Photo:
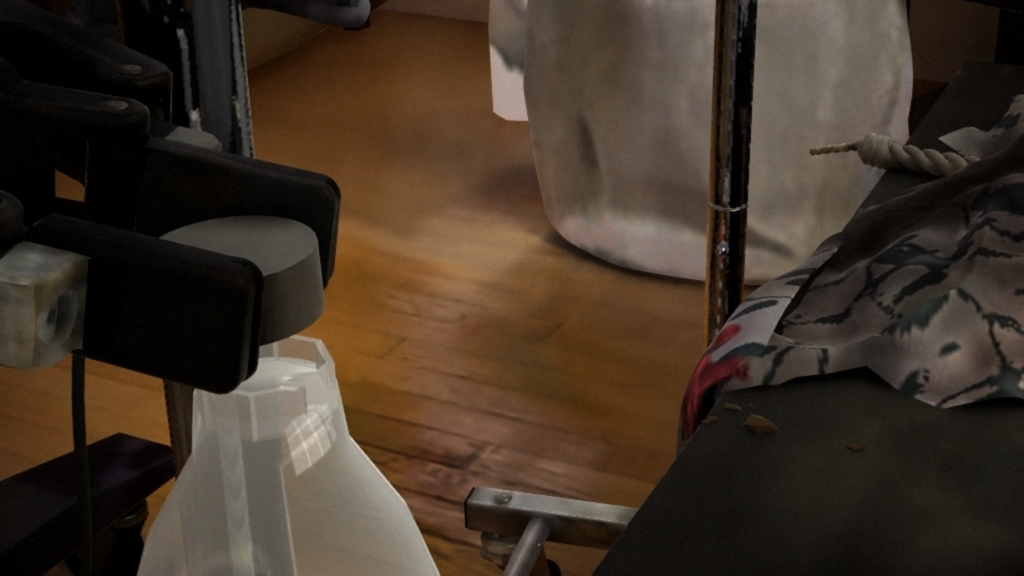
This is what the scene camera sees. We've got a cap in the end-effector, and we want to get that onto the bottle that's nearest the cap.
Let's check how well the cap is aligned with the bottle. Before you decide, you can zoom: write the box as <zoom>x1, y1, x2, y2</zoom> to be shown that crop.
<zoom>80, 170, 390, 480</zoom>
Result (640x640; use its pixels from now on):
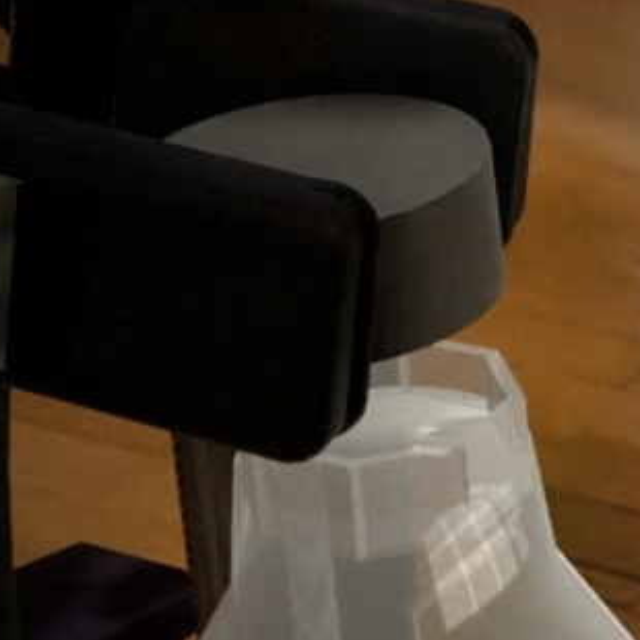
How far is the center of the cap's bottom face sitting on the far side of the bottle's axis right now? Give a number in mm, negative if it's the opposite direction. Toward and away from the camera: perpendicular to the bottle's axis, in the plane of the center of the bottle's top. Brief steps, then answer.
Bottom at (327, 294), bottle at (378, 397)
Gap along the axis ≈ 8.8 mm
Pushed straight on, it lands at (337, 388)
Its miss has a component of 12.6 px away from the camera
Scale that way ≈ 5.34 px/mm
Offset = 12.6 / 5.34 = 2.4 mm
Final answer: 2.4
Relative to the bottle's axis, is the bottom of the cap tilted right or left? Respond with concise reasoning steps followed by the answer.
Bottom at (327, 294)
10 mm back along its center line: (311, 183)
If it were straight, that would be at (316, 184)
The difference has a component of 4.2 px left
At about 12.4 px/mm, that's 4.2 / 12.4 = 0.3 mm
Its rear end leans asin(0.3 / 10) = 2° that way, so its bottom points right
Final answer: right
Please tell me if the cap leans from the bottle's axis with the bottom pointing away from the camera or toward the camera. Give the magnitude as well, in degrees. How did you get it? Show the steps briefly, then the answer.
Bottom at (327, 294)
10 mm back along its center line: (311, 183)
If it were straight, that would be at (316, 184)
The difference has a component of 0.8 px away from the camera
At about 4.8 px/mm, that's 0.8 / 4.8 = 0.2 mm
Its rear end leans asin(0.2 / 10) = 1° that way, so its bottom points toward the camera
Final answer: toward, 1°
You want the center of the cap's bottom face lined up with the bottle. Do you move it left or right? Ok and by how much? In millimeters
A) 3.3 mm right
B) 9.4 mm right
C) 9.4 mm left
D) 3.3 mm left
A
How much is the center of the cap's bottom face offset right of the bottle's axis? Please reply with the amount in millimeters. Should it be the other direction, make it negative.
-3.3
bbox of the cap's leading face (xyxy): [147, 222, 505, 374]
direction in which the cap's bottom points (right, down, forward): [0.06, 0.91, 0.41]
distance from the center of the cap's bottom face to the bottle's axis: 4.1 mm
